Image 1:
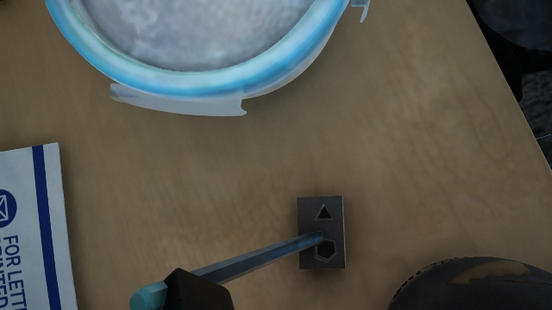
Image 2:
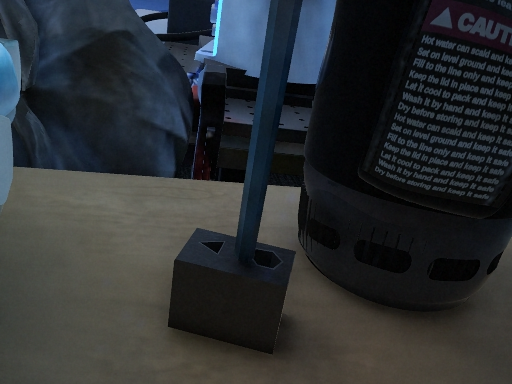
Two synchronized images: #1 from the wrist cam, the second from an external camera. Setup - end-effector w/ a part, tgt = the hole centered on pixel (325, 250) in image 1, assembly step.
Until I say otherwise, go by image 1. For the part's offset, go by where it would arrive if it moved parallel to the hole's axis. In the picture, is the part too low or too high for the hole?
It's too high in the picture.

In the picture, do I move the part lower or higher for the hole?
Move it lower in the picture.

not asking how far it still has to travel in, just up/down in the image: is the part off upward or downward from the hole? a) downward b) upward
b

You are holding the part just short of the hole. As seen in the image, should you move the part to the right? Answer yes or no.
Yes

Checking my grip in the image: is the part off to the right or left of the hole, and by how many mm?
Left, 4 mm

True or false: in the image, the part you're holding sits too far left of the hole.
True

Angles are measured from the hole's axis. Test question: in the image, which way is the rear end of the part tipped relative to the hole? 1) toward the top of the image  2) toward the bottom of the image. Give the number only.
2

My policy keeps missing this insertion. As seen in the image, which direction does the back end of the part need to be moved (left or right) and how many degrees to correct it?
Right, 13.1 degrees

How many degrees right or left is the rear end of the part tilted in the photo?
13.1° left.

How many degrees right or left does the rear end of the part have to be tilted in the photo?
13.1° right.
